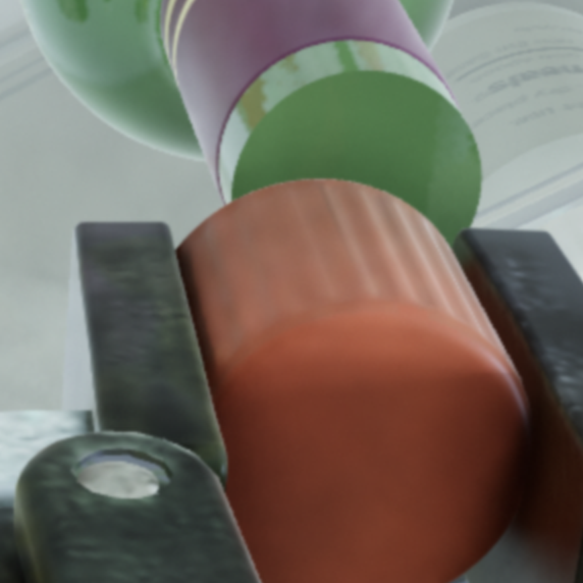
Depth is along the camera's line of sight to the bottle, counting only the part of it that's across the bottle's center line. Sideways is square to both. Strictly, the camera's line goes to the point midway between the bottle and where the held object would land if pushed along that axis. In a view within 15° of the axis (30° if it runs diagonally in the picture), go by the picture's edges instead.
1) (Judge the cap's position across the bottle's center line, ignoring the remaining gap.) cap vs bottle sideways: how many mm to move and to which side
7.6 mm, right

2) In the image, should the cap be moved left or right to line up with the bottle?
Right
